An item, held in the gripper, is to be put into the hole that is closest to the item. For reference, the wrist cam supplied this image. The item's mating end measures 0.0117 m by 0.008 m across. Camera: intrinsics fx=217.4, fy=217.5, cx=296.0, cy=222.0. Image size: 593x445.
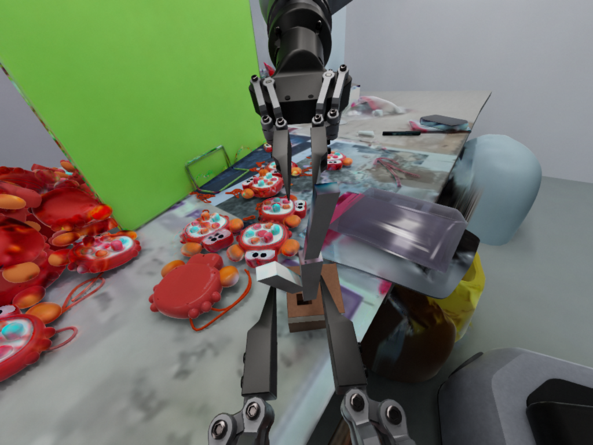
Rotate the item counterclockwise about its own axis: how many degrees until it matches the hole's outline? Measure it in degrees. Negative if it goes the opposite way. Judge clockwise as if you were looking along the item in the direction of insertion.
-5.1

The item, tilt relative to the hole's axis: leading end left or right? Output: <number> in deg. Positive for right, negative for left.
3.1

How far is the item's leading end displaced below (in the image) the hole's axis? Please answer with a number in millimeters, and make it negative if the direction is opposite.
0.6

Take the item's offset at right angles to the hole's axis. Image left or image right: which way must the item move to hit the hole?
Image left

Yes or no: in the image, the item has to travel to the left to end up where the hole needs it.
Yes
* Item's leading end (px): [308, 295]
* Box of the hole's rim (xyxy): [296, 292, 312, 305]
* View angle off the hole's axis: 11.4°
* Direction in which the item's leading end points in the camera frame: [0.02, 0.51, 0.86]
